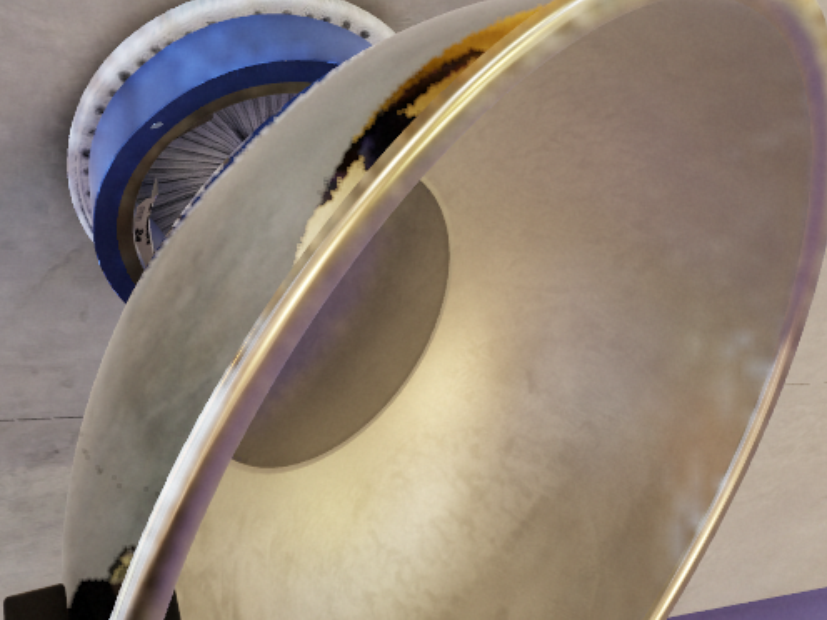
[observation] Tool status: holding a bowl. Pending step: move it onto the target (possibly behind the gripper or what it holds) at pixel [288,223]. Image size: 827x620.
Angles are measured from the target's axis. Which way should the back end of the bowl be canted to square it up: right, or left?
It should be canted left.

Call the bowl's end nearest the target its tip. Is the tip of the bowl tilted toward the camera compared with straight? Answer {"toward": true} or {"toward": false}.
{"toward": false}

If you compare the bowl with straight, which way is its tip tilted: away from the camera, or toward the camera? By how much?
Away from the camera, 3 degrees

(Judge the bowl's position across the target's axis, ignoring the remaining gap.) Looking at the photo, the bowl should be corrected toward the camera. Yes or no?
Yes

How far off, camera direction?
8.2 mm too far from the camera.

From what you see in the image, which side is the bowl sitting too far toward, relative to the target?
The right

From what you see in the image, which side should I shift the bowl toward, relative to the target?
The left

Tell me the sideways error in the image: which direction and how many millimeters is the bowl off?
Right, 2.7 mm
